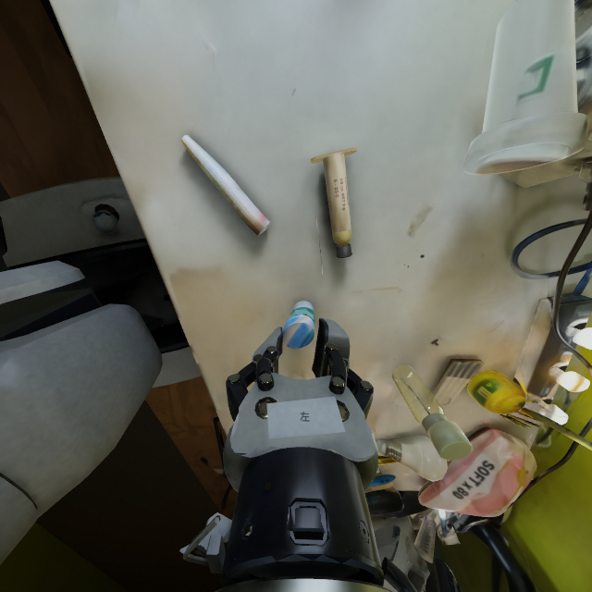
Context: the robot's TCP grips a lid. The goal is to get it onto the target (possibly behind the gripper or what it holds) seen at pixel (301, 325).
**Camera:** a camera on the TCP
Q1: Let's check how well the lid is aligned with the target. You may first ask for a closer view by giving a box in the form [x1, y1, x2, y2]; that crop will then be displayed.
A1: [240, 280, 340, 380]
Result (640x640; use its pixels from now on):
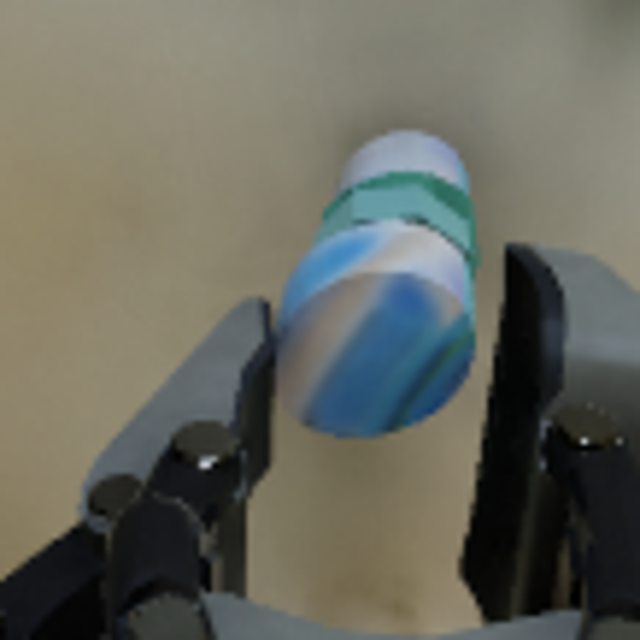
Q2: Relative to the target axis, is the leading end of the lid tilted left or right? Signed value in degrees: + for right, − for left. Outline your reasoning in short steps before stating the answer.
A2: Leading end at (375, 303)
10 mm back along its center line: (376, 342)
If it were straight, that would be at (375, 337)
The difference has a component of 0.4 px right
At about 6.45 px/mm, that's 0.4 / 6.45 = 0.1 mm
Its back end leans asin(0.1 / 10) = 1° that way, so its leading end points left
=> -1
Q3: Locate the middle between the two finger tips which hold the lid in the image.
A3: (373, 333)
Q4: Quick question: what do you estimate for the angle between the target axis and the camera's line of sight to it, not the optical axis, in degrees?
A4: 30 deg
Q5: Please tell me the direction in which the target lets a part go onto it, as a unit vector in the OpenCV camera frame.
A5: [0.00, -0.38, 0.92]
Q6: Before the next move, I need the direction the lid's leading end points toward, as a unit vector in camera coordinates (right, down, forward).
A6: [-0.01, -0.47, 0.88]
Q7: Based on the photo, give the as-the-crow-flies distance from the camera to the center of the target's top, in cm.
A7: 22.3 cm
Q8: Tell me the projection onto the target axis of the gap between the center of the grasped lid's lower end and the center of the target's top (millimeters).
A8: 5.3 mm
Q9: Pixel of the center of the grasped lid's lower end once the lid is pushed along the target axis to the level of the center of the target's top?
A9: (374, 286)
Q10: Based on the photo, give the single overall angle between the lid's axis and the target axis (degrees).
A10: 5 deg
